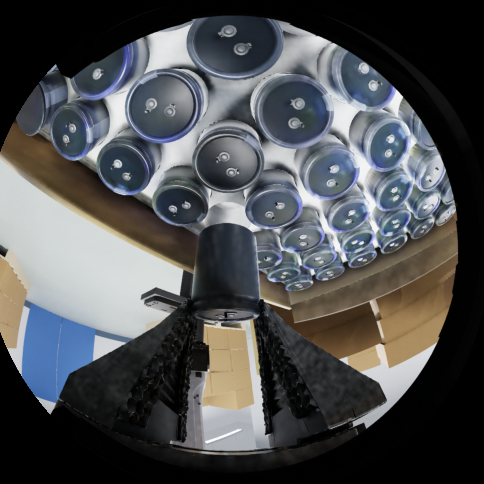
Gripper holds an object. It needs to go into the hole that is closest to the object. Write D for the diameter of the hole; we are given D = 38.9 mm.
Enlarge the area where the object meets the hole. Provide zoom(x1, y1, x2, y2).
zoom(140, 110, 380, 350)
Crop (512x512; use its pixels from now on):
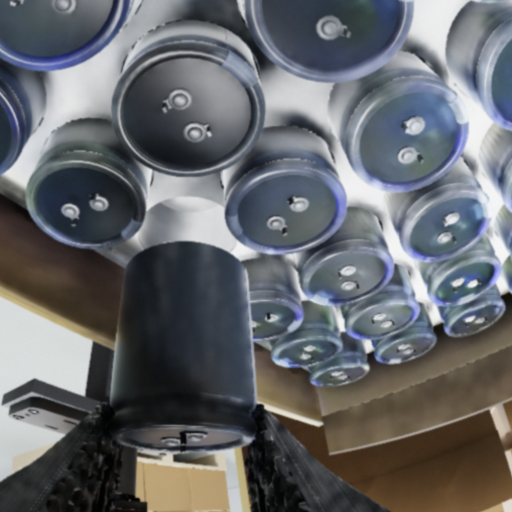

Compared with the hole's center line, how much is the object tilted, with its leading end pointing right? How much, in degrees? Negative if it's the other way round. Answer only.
-0.5

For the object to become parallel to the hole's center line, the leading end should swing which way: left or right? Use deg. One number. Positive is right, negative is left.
+0.5

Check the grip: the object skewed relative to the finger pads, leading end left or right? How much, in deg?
Left, 1.0 degrees

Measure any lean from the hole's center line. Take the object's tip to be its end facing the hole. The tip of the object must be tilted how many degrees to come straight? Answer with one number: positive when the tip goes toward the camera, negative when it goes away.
-1.9°

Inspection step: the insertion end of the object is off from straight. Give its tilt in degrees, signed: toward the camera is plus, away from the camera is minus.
1.9°

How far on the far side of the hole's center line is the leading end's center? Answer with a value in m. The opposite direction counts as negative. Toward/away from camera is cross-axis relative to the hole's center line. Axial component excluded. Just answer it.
-0.0142

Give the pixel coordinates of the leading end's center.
(185, 278)

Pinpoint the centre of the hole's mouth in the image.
(188, 235)

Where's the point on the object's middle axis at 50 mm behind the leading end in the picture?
(183, 442)

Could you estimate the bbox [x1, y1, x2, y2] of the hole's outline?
[138, 197, 237, 266]

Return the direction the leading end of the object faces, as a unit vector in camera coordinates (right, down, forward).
[-0.03, -0.83, 0.56]

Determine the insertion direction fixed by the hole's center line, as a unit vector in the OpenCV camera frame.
[-0.02, -0.81, 0.59]

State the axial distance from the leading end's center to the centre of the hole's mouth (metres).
0.0315 m

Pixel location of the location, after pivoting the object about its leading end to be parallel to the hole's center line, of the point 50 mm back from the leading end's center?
(181, 440)

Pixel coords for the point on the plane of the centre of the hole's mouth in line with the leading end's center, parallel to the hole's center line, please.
(188, 208)
